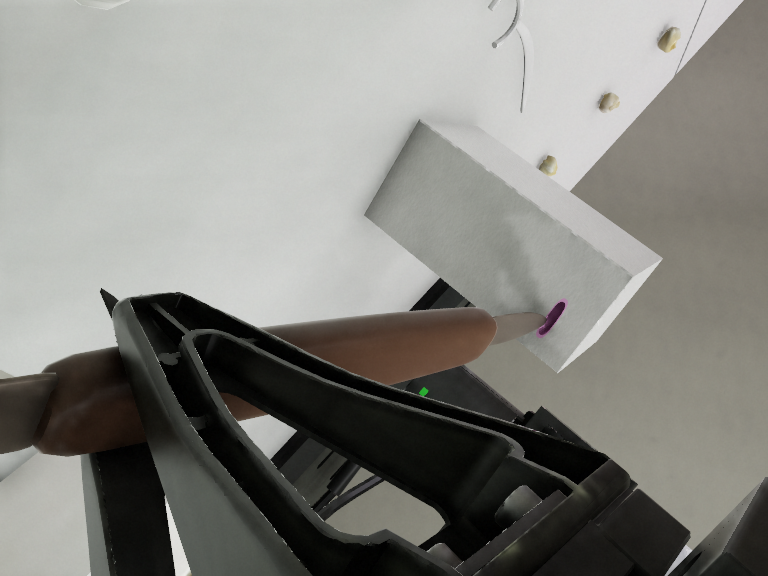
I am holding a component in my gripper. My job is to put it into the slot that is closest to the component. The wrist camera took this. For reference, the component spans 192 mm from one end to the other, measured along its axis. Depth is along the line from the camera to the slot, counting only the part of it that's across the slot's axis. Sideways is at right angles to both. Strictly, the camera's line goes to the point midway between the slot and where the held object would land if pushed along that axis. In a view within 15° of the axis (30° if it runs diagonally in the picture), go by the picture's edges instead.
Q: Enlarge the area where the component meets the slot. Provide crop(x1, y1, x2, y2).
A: crop(480, 270, 590, 380)
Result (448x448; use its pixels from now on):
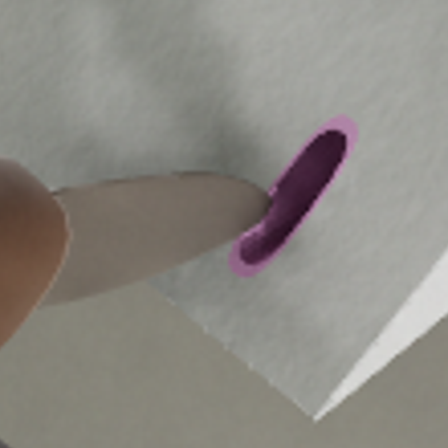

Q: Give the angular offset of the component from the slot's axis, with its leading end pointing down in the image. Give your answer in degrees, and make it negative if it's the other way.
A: 9

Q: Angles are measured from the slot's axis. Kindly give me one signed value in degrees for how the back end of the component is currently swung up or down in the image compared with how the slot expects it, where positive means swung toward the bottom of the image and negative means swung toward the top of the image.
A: -9°

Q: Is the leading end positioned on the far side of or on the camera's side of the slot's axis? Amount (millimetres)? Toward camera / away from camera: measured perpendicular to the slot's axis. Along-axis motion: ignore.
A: 2.7 mm to the far side

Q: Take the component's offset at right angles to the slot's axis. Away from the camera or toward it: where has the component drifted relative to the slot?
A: Away from it

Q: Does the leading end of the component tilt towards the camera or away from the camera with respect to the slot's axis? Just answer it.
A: Towards

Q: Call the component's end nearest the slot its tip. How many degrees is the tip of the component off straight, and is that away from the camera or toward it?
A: 4°, toward the camera
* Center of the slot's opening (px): (292, 197)
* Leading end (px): (263, 212)
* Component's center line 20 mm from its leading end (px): (148, 232)
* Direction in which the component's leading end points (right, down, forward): [0.60, -0.04, 0.80]
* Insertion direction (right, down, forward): [0.49, -0.14, 0.86]

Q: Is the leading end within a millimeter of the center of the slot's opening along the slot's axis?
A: Yes
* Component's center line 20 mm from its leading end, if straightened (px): (182, 260)
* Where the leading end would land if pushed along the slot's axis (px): (264, 212)
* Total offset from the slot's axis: 2.7 mm
